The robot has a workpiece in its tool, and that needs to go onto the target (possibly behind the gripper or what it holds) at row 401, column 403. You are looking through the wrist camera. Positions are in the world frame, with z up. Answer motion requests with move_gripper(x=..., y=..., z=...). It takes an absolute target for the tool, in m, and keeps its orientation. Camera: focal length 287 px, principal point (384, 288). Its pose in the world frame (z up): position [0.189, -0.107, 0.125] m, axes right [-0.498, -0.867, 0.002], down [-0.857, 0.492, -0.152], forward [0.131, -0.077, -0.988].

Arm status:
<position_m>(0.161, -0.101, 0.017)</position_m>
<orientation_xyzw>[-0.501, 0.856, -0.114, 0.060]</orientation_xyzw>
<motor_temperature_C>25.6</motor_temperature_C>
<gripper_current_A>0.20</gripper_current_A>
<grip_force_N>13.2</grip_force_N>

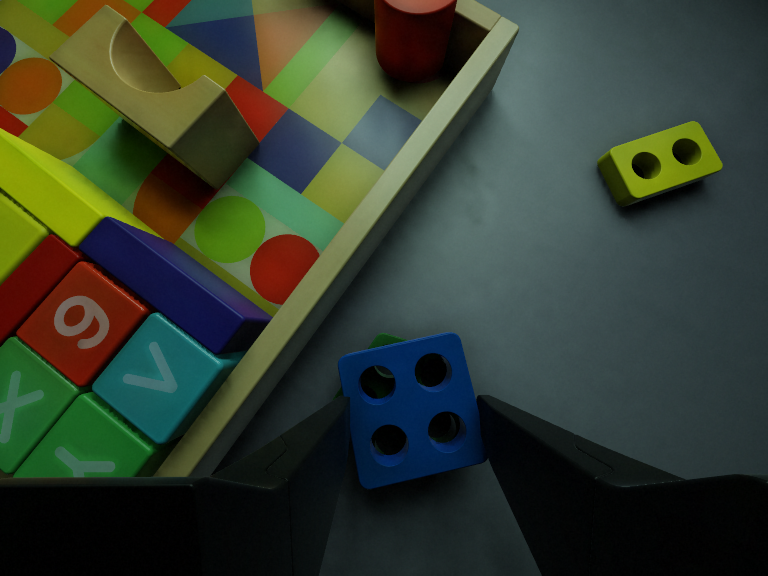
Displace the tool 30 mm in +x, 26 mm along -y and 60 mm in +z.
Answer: move_gripper(x=0.191, y=-0.127, z=0.077)
